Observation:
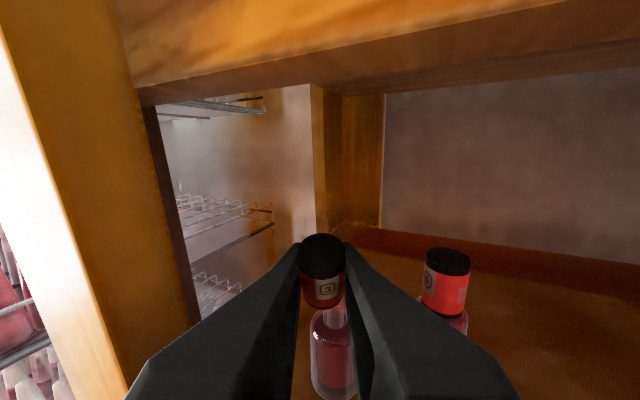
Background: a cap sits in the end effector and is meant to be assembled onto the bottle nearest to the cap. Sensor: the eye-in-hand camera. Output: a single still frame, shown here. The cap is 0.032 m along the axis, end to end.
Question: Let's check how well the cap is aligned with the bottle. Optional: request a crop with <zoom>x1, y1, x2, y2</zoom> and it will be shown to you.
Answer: <zoom>250, 230, 370, 350</zoom>
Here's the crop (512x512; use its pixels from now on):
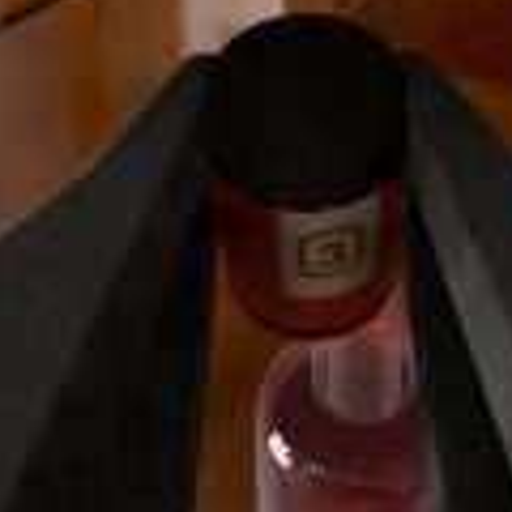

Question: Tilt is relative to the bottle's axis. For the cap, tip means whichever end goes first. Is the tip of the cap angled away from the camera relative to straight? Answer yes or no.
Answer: yes

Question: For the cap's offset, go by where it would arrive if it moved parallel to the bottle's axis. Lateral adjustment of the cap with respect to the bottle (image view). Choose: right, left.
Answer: Right

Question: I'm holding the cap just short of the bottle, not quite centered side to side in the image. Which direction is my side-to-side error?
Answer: Leftward.
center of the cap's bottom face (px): (311,253)
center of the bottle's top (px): (362,306)
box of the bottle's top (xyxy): [310, 272, 415, 345]
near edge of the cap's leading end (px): (310,341)
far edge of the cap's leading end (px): (311,177)
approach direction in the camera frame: [0.03, 0.96, 0.27]
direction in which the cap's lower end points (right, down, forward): [0.02, 0.78, 0.63]
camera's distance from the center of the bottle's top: 13.6 cm
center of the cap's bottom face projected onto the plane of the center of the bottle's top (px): (313,309)
